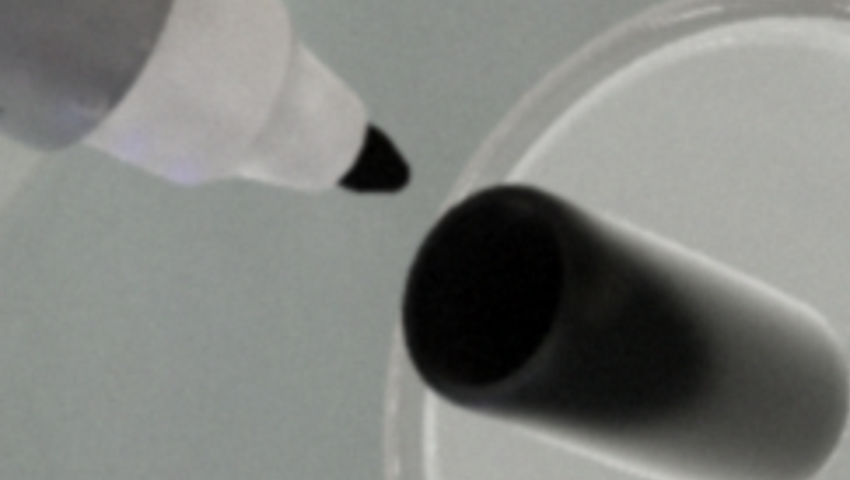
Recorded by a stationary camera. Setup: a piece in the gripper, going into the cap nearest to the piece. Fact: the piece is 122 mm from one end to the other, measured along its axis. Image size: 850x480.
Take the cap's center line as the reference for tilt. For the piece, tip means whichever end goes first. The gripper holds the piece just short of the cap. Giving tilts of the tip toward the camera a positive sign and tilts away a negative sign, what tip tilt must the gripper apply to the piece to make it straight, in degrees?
-6°

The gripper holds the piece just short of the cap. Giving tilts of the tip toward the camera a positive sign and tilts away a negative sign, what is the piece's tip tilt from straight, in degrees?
+6°

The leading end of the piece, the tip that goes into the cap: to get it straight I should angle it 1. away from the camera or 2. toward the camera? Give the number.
1

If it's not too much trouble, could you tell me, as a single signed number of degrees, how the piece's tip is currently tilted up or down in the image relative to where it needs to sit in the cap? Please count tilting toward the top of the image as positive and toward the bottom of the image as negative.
-3°

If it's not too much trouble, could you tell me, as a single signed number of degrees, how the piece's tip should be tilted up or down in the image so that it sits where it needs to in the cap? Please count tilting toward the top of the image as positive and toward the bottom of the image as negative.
+3°

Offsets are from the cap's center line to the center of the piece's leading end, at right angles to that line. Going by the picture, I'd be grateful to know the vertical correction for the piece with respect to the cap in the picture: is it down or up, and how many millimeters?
Down, 4.7 mm

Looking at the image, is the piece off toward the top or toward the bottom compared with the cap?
It's off toward the top of the image.
